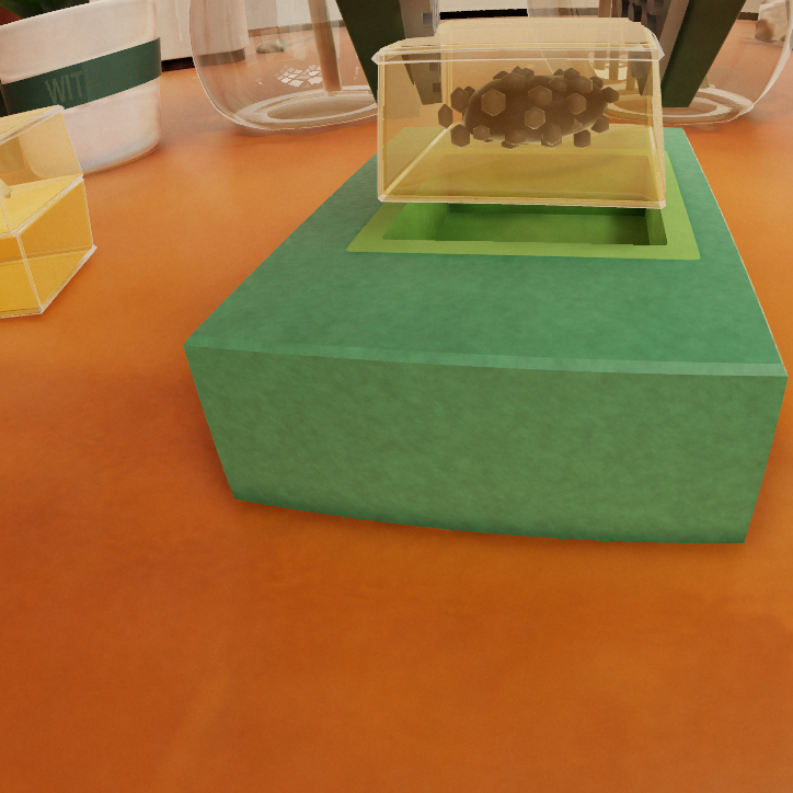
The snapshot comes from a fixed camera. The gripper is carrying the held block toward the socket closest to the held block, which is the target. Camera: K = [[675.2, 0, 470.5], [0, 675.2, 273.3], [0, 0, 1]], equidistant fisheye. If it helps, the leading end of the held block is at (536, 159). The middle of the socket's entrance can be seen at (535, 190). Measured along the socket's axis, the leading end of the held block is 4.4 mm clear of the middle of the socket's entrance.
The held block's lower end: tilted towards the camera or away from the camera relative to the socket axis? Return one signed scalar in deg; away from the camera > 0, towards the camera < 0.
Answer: 0
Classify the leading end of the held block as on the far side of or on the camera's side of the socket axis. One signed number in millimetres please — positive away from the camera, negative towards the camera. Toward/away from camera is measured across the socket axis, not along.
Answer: -1.5
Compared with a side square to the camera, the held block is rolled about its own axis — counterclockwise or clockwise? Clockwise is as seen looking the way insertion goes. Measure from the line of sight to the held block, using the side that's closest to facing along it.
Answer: Clockwise
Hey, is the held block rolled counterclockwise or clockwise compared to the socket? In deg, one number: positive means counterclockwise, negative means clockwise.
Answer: -2
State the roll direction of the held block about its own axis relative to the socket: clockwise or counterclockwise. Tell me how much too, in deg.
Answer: 2° clockwise
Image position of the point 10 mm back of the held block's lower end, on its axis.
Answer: (533, 77)
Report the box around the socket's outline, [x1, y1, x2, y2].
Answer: [380, 154, 668, 245]
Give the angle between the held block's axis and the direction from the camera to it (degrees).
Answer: 73
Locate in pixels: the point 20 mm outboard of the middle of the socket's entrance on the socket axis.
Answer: (530, 29)
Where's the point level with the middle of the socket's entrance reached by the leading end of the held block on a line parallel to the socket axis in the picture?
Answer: (536, 194)
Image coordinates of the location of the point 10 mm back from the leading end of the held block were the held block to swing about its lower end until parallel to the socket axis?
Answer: (533, 77)
